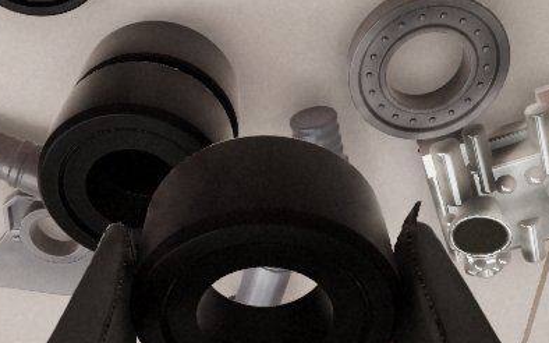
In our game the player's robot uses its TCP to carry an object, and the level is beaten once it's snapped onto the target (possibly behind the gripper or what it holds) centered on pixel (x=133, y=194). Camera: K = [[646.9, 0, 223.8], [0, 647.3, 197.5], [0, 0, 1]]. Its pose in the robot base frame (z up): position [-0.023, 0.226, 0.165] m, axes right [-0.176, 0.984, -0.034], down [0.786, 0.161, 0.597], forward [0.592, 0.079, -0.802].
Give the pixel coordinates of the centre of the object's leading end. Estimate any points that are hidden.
(263, 233)
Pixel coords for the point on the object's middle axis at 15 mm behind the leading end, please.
(264, 288)
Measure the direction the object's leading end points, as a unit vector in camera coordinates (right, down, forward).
[0.04, -0.59, 0.81]
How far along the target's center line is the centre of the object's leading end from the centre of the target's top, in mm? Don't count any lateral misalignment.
22.4 mm
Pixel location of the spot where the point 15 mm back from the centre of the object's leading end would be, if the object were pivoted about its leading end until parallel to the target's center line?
(264, 288)
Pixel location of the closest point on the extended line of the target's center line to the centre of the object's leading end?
(117, 260)
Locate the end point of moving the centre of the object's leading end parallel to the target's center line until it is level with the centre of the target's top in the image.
(261, 168)
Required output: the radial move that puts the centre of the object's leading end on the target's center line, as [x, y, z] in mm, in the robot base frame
[12.9, -27.0, 0.0]
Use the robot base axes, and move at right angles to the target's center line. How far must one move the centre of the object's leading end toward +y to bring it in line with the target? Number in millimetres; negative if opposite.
-27.0
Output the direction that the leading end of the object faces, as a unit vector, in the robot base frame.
[0.01, 0.00, -1.00]
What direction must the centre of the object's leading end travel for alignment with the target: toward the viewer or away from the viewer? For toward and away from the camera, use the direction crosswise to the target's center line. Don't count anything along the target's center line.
away
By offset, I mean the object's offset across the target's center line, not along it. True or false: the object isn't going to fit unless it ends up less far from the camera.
False
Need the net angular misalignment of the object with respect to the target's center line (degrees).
0
